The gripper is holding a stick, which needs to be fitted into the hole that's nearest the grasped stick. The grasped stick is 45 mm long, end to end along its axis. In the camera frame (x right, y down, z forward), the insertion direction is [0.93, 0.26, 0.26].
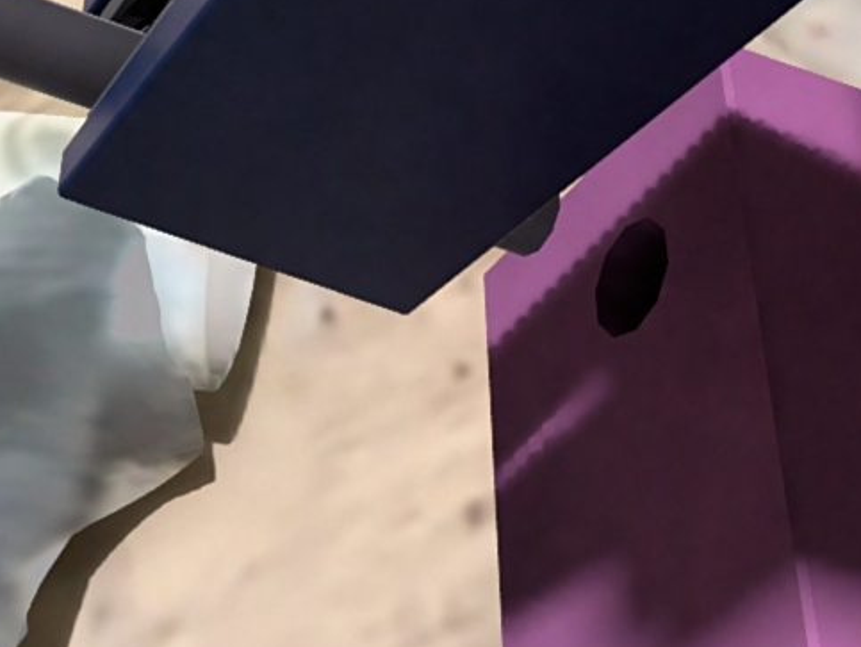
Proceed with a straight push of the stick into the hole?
Not yet. Move the stick 2 mm down in the image and 3 mm away from the camera. Then push it straight in.
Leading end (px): (537, 216)
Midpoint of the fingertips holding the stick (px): (252, 143)
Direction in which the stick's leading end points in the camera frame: [0.92, 0.29, 0.27]
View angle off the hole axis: 60 degrees
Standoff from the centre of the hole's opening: 11 mm
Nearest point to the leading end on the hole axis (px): (506, 240)
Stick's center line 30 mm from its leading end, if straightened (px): (147, 97)
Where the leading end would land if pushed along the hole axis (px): (663, 255)
